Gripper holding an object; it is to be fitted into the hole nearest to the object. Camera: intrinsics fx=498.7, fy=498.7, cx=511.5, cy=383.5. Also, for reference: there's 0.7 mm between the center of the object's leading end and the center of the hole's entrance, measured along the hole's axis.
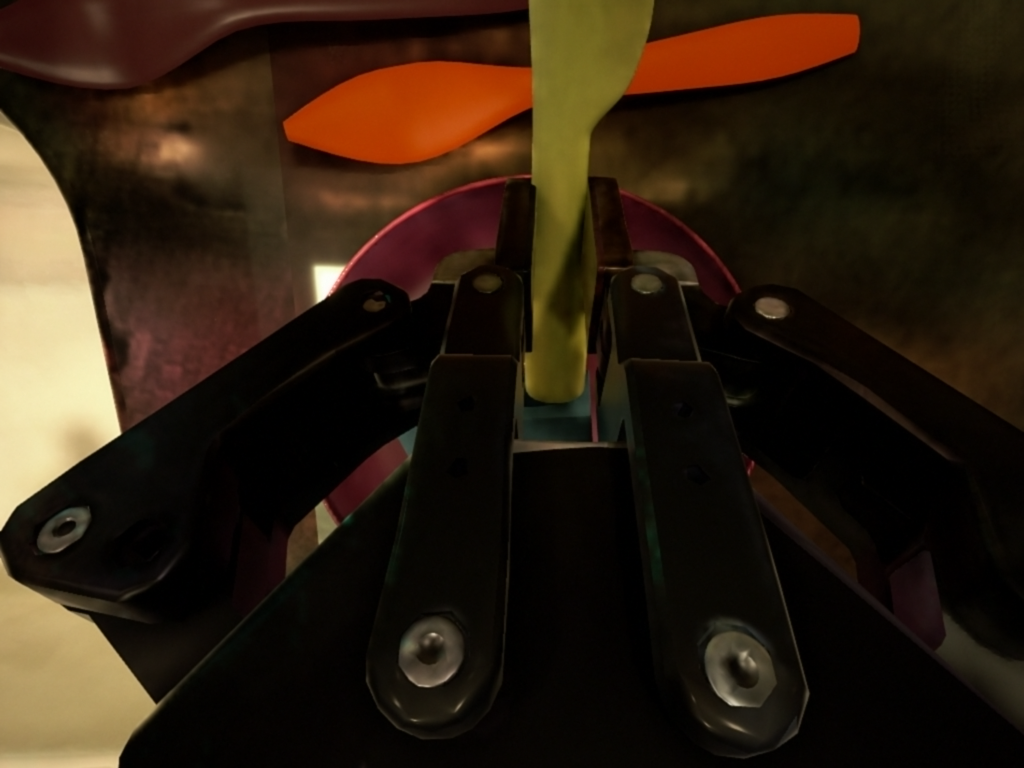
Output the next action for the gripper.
Tilt the object's tail end 5.4° left and 4.3° away from the camera, pivoting on its leading end. Move the object 0.63 cm left and 0.36 cm away from the camera. Then push it straight in.
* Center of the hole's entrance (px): [536, 396]
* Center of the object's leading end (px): [554, 399]
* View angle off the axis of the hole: 40.3°
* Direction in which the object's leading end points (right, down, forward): [0.05, 0.61, 0.79]
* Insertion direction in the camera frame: [0.15, 0.66, 0.74]
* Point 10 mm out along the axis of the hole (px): [532, 377]
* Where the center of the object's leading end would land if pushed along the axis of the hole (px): [554, 401]
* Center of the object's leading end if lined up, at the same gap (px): [535, 395]
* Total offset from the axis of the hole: 0.72 cm
